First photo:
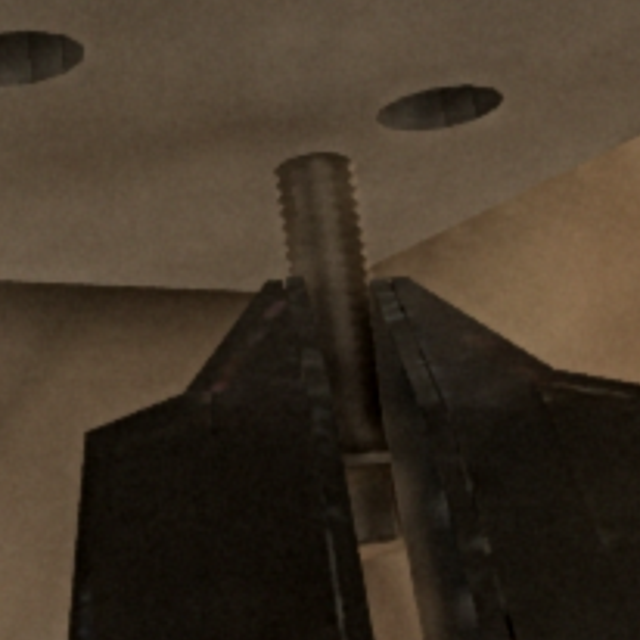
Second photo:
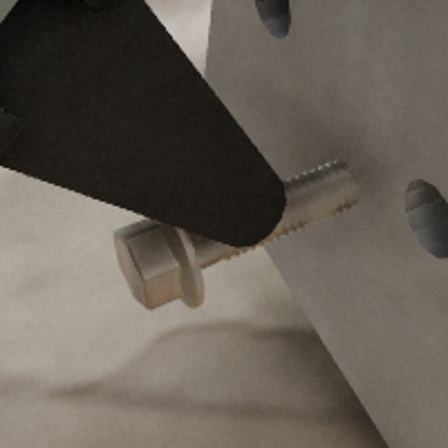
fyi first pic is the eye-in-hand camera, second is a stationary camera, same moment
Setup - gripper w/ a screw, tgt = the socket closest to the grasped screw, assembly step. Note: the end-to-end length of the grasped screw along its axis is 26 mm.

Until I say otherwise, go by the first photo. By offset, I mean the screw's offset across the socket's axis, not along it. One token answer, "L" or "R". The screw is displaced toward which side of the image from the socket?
L

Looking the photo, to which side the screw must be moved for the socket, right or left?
Right

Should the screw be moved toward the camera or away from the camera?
away from the camera

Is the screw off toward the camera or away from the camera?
toward the camera
